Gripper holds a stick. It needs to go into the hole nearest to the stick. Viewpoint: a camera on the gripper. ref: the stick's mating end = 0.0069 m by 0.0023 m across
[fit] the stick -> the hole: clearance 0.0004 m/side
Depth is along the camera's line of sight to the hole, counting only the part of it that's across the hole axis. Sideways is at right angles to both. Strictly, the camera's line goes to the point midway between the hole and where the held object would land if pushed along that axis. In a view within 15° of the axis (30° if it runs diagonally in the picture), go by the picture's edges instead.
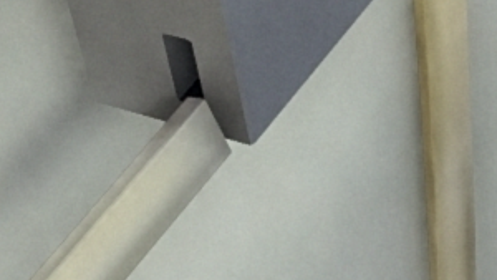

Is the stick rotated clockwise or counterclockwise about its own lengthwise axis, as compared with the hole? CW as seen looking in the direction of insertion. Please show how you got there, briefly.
Across its leading end, its midline runs from (195, 97) to (223, 152)
Matched to the hole, that would run from (202, 98) to (217, 150)
So it's rolled about 14° counterclockwise
So: counterclockwise

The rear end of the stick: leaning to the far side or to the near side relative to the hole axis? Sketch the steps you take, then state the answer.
If it were straight, the stick would be seen about 54° from end-on
It's seen about 59° from end-on
Its rear end leans 59 - 54 = 5° to the far side, so its leading end points to the near side
So: far side

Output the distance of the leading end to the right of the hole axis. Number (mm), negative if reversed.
4.9

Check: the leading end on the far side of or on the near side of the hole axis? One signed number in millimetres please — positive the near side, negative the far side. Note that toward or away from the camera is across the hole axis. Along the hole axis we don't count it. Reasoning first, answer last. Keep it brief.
Leading end at (209, 124), hole at (184, 71)
Gap along the axis ≈ 1.0 mm
Pushed straight in, it lands at (215, 118)
Its miss has a component of 14.7 px to the far side
Scale that way ≈ 6.65 px/mm
Offset = 14.7 / 6.65 = 2.2 mm
So: -2.2
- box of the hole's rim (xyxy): [161, 32, 206, 108]
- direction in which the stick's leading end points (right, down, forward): [0.59, -0.69, 0.42]
